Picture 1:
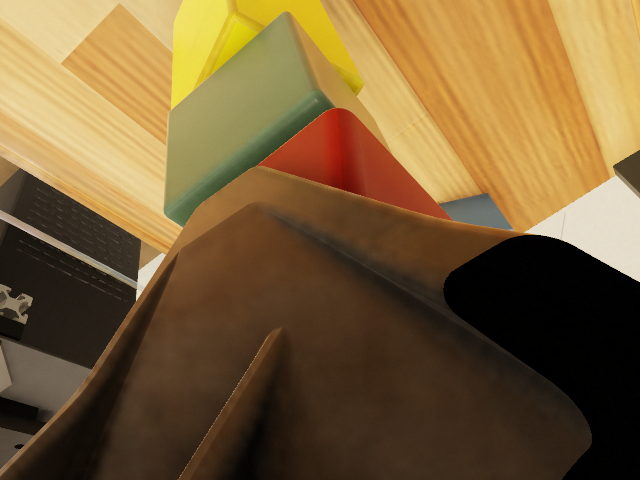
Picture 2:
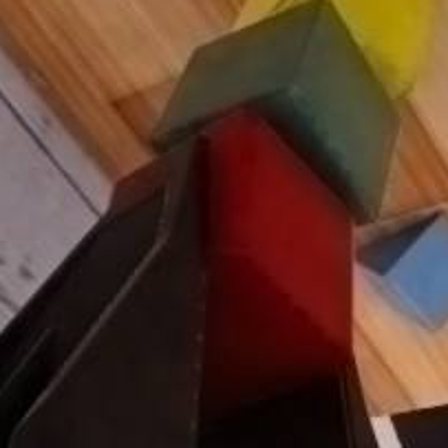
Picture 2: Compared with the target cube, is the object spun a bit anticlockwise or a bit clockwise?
anticlockwise

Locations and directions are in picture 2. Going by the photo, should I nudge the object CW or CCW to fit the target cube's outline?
Nudge it 5° CW.

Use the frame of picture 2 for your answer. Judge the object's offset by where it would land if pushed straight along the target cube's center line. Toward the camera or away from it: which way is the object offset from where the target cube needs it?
Away

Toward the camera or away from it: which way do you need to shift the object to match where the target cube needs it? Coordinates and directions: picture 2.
Toward

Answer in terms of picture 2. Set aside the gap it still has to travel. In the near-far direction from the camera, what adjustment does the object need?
Move it nearer the camera.

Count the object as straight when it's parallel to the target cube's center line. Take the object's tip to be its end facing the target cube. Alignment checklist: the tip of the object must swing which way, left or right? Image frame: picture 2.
right

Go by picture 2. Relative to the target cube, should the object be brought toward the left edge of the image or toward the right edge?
It should be brought toward the right edge.

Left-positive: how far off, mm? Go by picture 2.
2.9 mm

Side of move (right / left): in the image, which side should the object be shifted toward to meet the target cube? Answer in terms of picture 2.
Right
